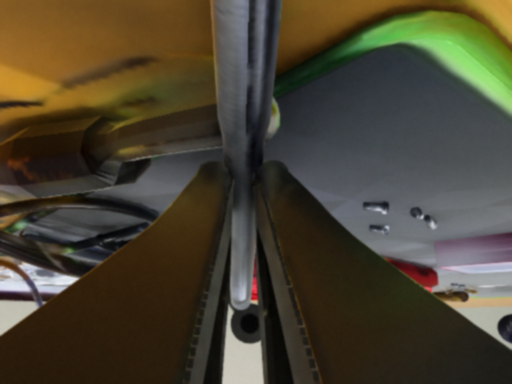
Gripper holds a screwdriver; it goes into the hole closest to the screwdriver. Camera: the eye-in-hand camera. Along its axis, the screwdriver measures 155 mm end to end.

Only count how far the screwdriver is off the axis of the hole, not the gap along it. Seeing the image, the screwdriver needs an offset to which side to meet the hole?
The right
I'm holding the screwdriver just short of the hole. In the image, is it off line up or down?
up
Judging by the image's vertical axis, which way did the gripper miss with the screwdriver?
Up
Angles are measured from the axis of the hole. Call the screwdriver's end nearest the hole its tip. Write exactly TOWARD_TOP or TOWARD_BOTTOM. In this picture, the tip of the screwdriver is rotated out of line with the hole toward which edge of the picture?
TOWARD_BOTTOM
